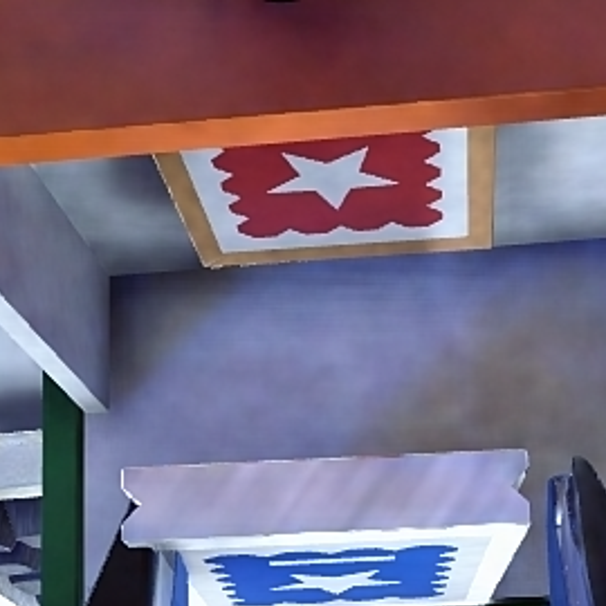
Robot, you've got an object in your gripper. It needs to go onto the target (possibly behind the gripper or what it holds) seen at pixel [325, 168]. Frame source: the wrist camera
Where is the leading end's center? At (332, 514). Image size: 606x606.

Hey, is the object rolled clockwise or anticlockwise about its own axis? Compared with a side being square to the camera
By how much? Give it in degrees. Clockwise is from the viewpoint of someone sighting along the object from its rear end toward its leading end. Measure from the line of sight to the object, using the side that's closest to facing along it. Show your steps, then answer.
Across its leading end, its midline runs from (160, 522) to (502, 506)
Square to the camera, that would run from (160, 522) to (502, 507)
So it's rolled about 1° anticlockwise
=> anticlockwise, 1°
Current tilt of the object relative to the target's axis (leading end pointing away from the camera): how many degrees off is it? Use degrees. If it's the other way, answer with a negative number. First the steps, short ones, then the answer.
If it were straight, the object would be seen about 76° from end-on
It's seen about 78° from end-on
Its rear end leans 78 - 76 = 2° further from the camera, so its leading end points nearer to the camera
=> -2
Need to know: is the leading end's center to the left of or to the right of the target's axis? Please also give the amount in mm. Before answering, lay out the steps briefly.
Leading end at (332, 514), target at (325, 168)
Gap along the axis ≈ 32.2 mm
Pushed straight on, it lands at (319, 191)
Its miss has a component of 6.7 px to the left
Scale that way ≈ 10.52 px/mm
Offset = 6.7 / 10.52 = 0.6 mm
=> left, 0.6 mm
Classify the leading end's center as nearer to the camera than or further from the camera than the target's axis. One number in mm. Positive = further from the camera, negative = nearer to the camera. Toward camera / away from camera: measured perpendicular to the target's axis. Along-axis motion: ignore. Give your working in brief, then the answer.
Leading end at (332, 514), target at (325, 168)
Gap along the axis ≈ 32.2 mm
Pushed straight on, it lands at (319, 191)
Its miss has a component of 23.5 px further from the camera
Scale that way ≈ 4.95 px/mm
Offset = 23.5 / 4.95 = 4.7 mm
=> +4.7
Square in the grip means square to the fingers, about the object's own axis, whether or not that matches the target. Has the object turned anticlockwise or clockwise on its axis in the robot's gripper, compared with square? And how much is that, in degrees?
clockwise, 1°
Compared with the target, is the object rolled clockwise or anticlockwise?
clockwise
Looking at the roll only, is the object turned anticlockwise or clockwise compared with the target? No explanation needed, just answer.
clockwise
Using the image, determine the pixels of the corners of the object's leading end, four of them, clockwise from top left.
(120, 467), (527, 447), (484, 548), (189, 563)
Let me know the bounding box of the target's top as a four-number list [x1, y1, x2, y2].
[103, 29, 501, 268]
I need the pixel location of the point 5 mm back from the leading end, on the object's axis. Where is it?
(334, 568)
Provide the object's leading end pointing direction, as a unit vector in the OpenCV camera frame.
[-0.05, -0.98, 0.20]
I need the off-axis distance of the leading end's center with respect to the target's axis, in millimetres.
4.8 mm
